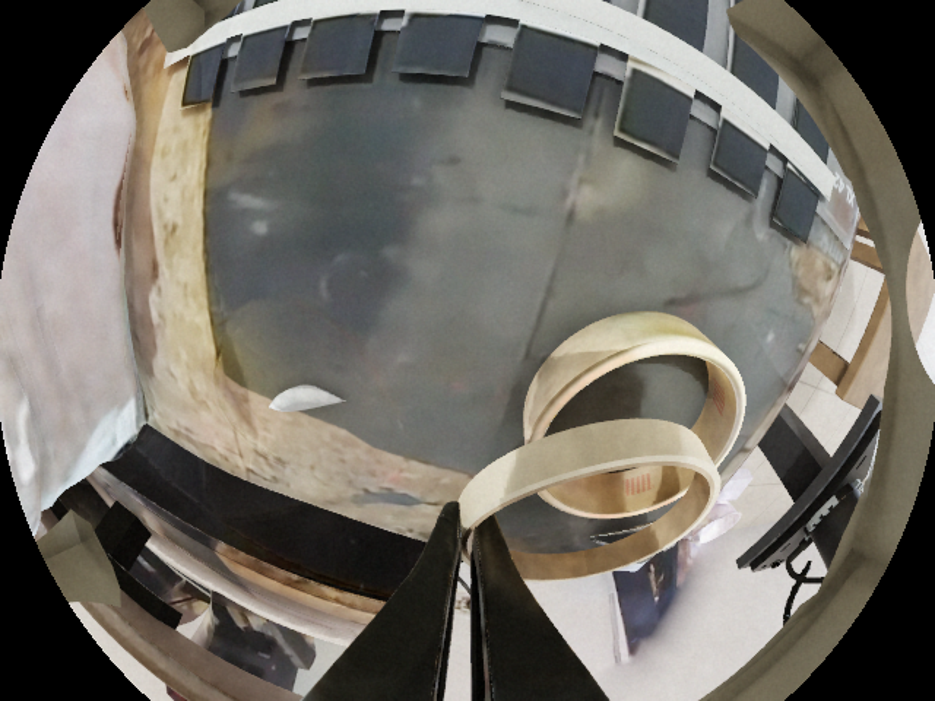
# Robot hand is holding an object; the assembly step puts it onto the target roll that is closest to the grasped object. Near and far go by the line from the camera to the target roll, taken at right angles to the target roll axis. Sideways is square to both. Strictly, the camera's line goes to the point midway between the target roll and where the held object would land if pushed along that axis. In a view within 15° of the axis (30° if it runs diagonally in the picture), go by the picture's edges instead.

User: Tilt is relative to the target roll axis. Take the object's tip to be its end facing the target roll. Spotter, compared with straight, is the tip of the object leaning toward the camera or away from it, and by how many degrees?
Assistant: Toward the camera, 6°
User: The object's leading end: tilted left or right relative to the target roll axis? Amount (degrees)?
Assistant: 1° left
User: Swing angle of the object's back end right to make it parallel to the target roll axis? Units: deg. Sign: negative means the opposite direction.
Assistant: -1
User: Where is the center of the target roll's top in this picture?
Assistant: [644, 451]
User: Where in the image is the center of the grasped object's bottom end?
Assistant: [586, 509]
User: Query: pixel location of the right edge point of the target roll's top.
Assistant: [746, 405]
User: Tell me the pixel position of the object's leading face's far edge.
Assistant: [605, 547]
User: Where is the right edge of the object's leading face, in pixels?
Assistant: [705, 462]
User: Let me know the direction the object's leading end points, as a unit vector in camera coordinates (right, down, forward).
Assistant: [0.04, -0.54, 0.84]
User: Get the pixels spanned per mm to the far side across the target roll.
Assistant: 1.7
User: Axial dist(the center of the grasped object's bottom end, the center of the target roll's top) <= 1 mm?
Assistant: no
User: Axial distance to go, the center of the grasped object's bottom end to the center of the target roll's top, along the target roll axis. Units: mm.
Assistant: 19 mm
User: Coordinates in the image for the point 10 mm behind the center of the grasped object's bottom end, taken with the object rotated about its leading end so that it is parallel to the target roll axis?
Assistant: [590, 534]
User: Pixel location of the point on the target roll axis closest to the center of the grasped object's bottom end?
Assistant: [659, 489]
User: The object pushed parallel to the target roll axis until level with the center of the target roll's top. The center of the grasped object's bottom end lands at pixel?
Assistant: [579, 469]
